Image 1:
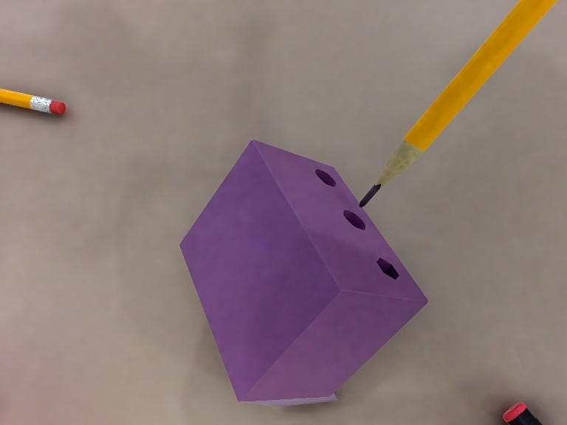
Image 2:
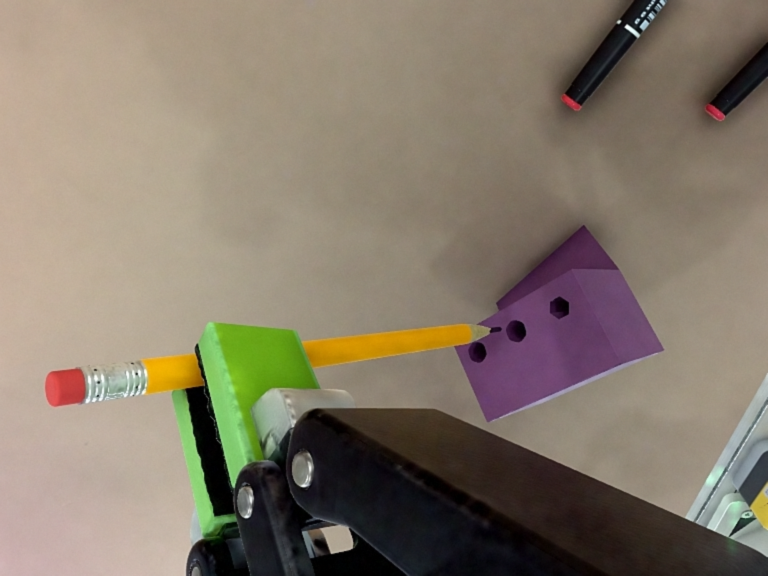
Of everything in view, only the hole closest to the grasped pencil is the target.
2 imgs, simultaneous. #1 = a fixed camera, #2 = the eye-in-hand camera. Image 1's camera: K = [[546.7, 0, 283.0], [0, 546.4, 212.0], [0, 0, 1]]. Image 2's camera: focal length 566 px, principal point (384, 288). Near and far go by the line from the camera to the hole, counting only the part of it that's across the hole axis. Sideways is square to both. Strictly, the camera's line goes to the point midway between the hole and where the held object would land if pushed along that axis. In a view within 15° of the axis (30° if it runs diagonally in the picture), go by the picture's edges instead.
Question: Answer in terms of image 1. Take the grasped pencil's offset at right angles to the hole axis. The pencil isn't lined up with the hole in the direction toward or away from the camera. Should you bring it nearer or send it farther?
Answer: Nearer
